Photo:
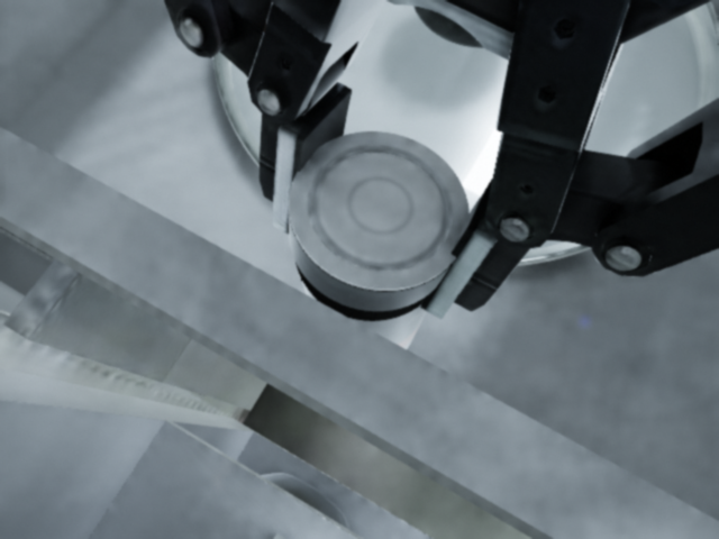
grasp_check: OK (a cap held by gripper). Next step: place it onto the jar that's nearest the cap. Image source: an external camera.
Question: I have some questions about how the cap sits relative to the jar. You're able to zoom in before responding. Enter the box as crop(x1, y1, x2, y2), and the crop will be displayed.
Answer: crop(200, 90, 520, 410)
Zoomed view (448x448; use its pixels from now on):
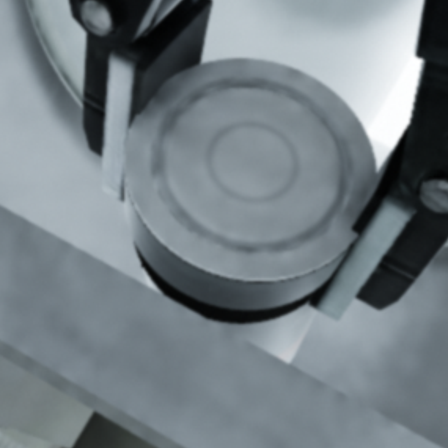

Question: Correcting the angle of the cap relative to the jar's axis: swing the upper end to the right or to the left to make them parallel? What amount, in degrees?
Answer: left, 6 degrees

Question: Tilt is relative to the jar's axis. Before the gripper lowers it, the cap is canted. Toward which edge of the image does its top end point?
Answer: Right

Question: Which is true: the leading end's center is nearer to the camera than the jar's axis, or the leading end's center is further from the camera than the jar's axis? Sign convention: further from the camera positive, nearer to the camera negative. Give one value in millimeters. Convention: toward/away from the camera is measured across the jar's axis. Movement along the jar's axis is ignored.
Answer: -0.2

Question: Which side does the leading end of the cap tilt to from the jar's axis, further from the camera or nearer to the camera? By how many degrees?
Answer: nearer, 7 degrees

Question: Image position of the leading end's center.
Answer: (242, 199)

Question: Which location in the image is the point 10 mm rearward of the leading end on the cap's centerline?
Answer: (250, 170)

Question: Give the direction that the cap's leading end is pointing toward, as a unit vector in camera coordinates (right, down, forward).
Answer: [-0.11, 0.41, 0.90]

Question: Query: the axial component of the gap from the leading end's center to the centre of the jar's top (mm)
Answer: 8.5 mm

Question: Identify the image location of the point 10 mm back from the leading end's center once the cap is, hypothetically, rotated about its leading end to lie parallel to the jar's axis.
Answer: (243, 175)

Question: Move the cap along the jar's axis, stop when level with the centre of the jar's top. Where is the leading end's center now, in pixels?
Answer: (240, 217)

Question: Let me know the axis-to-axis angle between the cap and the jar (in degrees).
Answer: 9 degrees
